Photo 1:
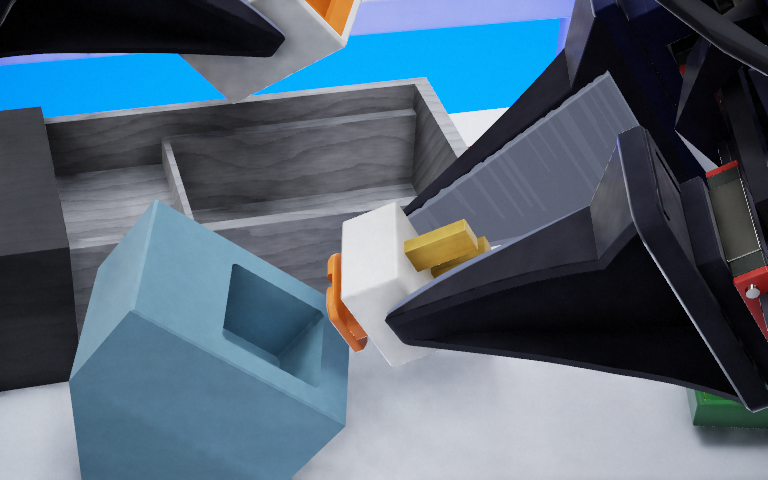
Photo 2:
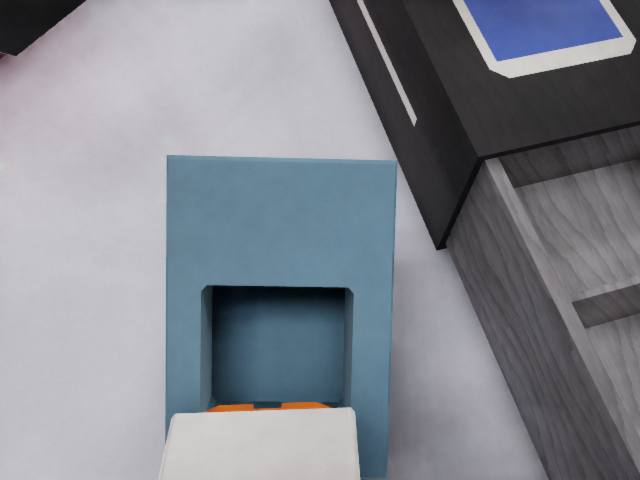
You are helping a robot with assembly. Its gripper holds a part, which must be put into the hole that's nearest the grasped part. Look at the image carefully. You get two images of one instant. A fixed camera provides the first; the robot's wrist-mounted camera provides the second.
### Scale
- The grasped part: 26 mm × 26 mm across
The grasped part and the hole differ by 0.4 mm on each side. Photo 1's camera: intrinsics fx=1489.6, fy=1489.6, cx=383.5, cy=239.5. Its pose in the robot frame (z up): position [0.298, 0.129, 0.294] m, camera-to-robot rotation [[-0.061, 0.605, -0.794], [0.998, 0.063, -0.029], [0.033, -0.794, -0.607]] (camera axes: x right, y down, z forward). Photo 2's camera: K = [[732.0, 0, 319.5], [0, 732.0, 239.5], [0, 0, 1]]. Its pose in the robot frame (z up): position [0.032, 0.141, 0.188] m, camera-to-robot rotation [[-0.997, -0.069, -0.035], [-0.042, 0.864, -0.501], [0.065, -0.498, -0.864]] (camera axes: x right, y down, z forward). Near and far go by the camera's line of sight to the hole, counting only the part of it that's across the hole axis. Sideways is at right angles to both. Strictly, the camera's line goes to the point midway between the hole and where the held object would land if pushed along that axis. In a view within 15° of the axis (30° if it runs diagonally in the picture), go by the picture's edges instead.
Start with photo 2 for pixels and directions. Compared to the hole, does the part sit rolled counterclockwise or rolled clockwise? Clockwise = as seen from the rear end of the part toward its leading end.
counterclockwise
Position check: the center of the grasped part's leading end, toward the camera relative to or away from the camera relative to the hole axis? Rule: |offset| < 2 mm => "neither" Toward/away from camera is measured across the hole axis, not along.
away
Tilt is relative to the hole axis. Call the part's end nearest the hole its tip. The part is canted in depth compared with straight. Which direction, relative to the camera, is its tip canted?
Toward the camera
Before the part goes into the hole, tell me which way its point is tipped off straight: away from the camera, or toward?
Toward
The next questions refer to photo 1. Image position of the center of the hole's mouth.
(275,324)
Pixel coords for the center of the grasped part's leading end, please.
(341,304)
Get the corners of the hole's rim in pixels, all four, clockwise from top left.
(232,261), (324,313), (319,389), (221,337)
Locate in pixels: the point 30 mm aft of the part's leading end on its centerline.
(459,260)
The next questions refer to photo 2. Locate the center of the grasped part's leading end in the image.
(270,437)
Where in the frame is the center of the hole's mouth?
(276,361)
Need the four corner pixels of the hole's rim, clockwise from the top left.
(201,285), (353,287), (349,435), (199,434)
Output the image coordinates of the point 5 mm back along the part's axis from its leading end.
(269,462)
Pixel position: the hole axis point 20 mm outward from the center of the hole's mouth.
(274,394)
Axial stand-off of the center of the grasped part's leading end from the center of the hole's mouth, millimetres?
15.1 mm
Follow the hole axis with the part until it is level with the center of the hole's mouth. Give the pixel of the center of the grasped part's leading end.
(273,407)
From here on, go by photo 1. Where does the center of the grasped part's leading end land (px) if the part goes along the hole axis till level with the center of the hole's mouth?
(304,342)
